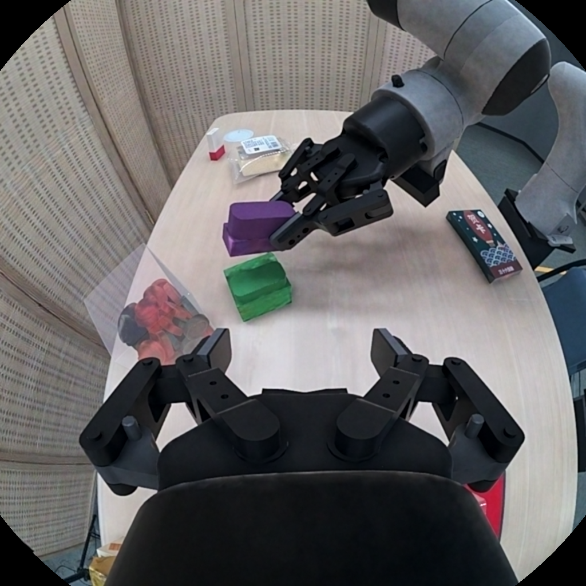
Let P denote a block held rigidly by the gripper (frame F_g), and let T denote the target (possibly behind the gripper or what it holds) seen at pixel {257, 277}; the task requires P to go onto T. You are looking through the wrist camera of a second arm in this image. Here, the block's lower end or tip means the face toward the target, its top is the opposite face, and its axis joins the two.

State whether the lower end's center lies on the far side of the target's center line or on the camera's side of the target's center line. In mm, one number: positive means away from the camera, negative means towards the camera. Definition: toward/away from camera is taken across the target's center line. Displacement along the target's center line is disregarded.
18
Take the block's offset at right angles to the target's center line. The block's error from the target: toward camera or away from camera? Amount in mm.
Away from camera, 18 mm.
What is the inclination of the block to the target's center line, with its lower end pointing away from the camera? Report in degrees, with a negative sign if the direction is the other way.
-8
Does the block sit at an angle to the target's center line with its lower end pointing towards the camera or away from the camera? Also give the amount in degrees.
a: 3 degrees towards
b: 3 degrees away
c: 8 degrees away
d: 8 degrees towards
d
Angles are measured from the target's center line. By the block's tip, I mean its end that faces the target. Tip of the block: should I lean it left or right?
Right.
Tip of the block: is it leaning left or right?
Left.
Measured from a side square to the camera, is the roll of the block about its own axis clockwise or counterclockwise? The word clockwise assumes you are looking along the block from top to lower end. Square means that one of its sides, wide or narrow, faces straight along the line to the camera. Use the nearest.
counterclockwise
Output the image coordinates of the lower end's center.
[256, 243]
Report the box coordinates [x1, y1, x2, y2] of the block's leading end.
[221, 231, 291, 257]
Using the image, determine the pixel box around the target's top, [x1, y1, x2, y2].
[229, 261, 285, 296]
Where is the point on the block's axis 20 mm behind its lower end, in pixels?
[260, 226]
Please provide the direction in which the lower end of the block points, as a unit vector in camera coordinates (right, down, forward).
[-0.25, 0.65, 0.72]
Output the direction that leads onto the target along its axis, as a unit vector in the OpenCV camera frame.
[0.01, 0.51, 0.86]
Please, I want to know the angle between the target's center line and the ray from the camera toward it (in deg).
35
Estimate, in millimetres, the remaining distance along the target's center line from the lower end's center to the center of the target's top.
32 mm
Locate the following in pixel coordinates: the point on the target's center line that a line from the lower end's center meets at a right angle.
[253, 258]
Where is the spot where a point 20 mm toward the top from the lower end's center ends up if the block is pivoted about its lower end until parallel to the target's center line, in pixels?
[254, 228]
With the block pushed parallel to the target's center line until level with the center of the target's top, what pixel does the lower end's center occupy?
[260, 262]
